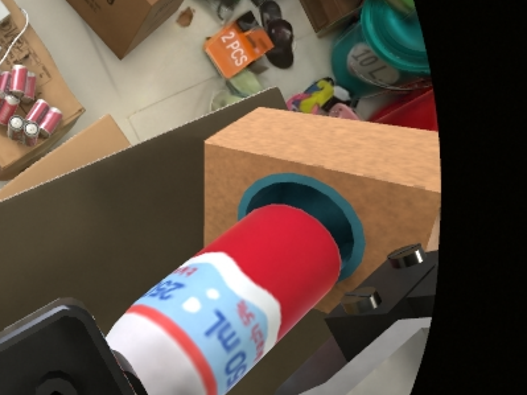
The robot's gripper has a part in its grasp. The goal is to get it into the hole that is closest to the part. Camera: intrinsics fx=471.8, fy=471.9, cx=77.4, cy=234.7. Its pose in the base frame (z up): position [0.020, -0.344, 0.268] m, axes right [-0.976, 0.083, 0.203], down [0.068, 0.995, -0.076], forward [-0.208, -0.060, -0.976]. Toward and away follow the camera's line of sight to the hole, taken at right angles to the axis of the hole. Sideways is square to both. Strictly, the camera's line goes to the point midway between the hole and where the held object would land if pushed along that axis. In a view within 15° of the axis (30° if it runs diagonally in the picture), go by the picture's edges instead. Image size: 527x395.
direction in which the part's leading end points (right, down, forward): [0.76, -0.49, 0.42]
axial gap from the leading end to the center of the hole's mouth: 2.5 mm
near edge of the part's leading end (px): [320, 219]
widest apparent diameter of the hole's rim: 115 px
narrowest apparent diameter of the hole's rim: 88 px
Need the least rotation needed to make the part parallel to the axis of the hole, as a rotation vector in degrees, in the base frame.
[3, -6, 0]
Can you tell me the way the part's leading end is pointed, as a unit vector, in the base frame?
[-0.87, -0.45, -0.21]
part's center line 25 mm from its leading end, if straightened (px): [263, 275]
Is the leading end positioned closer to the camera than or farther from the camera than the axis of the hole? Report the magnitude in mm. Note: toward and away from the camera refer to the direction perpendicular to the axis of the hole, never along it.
4.9 mm farther
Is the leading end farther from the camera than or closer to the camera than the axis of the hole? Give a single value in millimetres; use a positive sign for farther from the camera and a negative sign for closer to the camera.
4.9
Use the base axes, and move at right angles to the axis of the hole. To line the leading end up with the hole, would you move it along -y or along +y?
-y
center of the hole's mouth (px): [295, 231]
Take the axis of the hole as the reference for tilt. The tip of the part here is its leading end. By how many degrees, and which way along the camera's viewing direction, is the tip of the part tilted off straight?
6° toward the camera
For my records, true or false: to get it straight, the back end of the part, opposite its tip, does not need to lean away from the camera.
True
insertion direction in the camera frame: [0.72, -0.46, 0.52]
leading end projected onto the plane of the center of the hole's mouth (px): [295, 243]
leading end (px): [292, 246]
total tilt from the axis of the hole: 7 degrees
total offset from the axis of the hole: 6.1 mm
